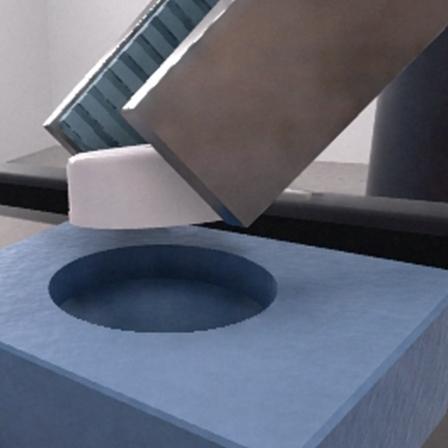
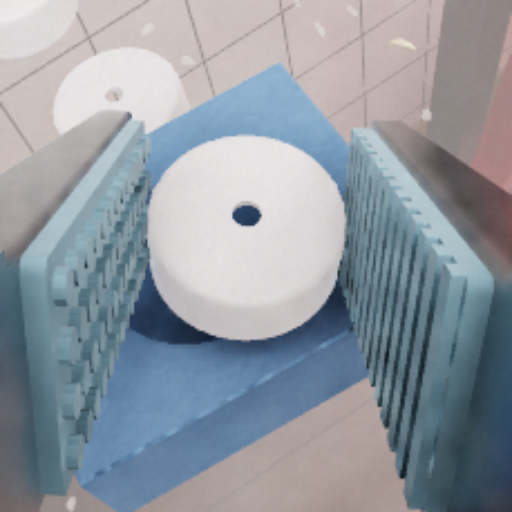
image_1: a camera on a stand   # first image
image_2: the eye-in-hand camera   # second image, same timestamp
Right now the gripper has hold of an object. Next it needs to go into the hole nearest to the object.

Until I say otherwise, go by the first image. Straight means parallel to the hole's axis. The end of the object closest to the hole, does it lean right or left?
It leans right.
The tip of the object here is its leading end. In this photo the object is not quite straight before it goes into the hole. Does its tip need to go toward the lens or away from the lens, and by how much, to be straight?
Away from the lens, 10°
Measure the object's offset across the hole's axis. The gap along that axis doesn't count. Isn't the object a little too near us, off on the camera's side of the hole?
No
